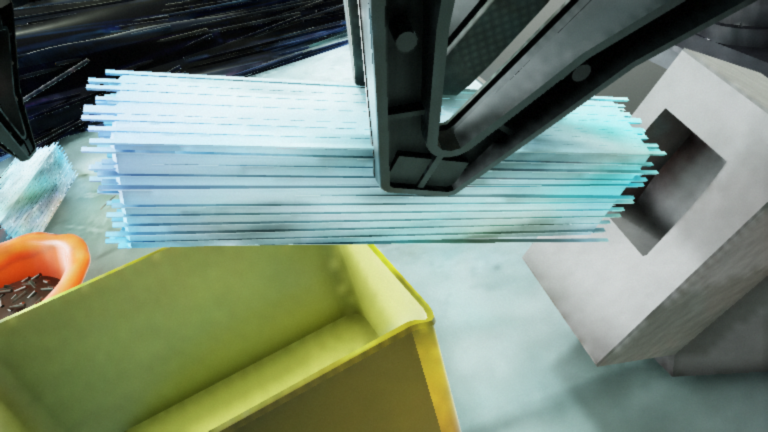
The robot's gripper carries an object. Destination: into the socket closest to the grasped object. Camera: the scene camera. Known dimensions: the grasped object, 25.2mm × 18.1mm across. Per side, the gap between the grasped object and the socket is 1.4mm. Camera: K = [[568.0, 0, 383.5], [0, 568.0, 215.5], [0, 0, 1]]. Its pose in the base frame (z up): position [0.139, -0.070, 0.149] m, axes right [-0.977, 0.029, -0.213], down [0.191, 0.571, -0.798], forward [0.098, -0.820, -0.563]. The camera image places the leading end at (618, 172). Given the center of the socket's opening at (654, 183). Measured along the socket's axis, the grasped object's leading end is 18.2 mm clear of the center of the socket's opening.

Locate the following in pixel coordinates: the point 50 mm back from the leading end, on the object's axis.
(391, 170)

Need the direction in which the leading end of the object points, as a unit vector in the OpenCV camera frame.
[0.95, -0.01, 0.30]

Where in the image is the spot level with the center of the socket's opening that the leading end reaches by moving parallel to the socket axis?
(669, 178)

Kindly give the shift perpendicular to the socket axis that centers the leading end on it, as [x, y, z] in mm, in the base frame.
[2.4, -2.1, -2.1]

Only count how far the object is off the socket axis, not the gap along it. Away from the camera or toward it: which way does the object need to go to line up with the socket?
away

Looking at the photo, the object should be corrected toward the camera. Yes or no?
No

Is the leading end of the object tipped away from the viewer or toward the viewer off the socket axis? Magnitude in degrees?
toward, 14°

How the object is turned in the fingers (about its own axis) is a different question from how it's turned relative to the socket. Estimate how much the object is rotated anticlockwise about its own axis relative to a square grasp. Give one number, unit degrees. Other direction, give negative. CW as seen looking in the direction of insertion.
-1

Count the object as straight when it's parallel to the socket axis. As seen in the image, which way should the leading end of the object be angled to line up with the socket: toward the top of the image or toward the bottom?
bottom

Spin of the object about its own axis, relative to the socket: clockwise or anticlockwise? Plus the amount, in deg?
clockwise, 5°

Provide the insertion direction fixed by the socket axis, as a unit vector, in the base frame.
[-0.77, -0.39, -0.50]
